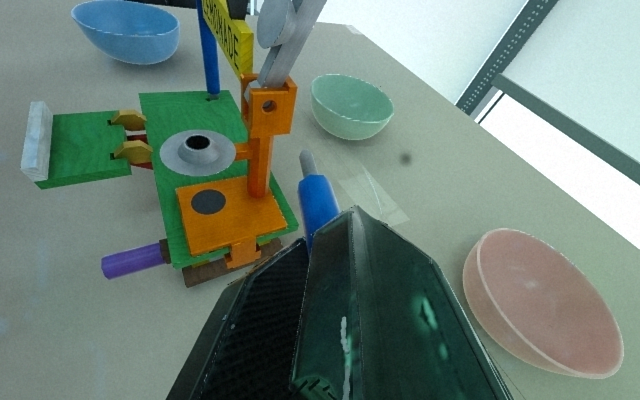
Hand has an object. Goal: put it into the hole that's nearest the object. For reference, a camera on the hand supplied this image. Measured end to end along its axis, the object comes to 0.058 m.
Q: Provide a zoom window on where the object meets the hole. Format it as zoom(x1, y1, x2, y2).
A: zoom(230, 60, 390, 220)
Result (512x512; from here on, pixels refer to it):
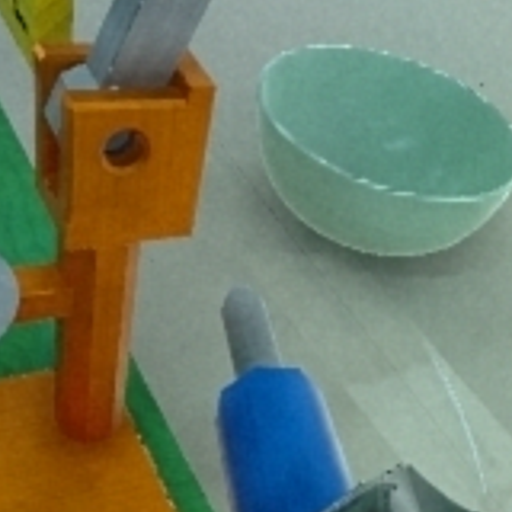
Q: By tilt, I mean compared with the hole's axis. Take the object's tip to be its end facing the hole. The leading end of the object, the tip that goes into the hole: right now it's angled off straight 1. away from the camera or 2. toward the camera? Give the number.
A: 1
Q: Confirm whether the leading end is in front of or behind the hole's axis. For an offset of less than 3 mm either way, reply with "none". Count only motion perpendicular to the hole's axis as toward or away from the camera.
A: none
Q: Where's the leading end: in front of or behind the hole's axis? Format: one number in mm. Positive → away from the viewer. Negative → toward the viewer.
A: +2.4
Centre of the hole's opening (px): x=125, y=151
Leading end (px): x=239, y=294
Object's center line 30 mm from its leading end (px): x=276, y=439
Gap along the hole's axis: 33.7 mm
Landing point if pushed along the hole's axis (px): x=149, y=151
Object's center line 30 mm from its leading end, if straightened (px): x=344, y=461
